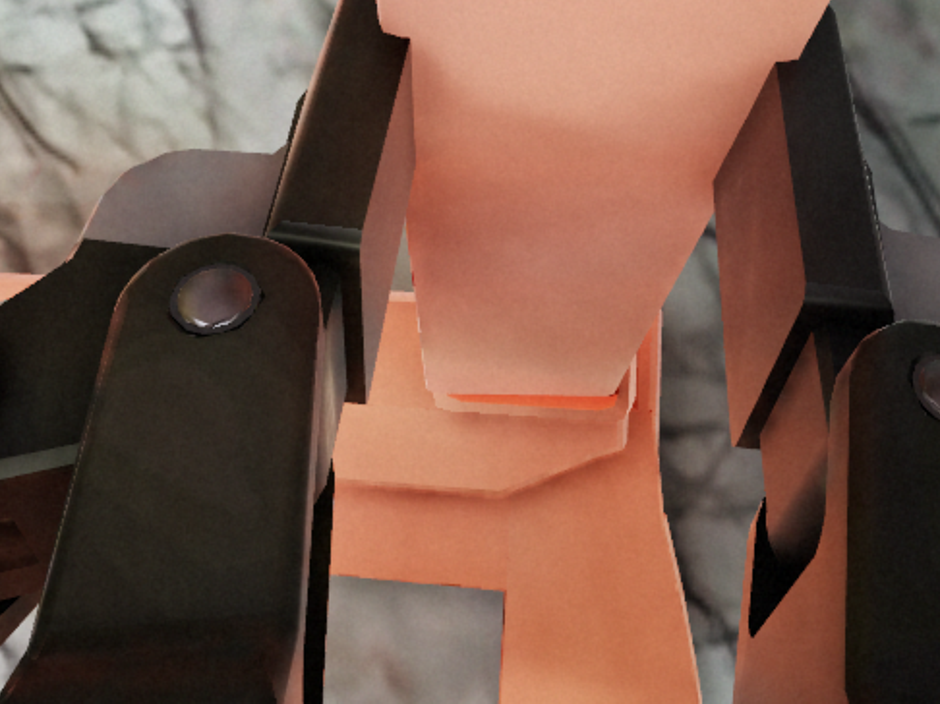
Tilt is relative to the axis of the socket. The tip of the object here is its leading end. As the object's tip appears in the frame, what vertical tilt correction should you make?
Tip tilted up
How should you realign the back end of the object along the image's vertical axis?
Tilt it down
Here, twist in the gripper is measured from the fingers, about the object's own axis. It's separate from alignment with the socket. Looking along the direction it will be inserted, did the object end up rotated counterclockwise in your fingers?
Yes
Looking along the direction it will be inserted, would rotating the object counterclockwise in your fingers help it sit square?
No
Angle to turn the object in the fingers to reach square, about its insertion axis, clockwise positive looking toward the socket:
+6°
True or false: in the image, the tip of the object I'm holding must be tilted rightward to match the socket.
True
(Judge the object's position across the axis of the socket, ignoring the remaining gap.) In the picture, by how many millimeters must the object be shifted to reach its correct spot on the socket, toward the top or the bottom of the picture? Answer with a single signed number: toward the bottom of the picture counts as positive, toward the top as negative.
+3.3 mm
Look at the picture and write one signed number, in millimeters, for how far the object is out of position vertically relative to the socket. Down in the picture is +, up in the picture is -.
-3.3 mm
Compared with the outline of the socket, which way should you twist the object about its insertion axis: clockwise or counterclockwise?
Twist it clockwise.
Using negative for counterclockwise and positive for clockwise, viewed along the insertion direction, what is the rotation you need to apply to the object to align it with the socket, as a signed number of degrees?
+4°
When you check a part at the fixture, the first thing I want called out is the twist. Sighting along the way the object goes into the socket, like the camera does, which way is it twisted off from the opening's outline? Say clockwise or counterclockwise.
counterclockwise
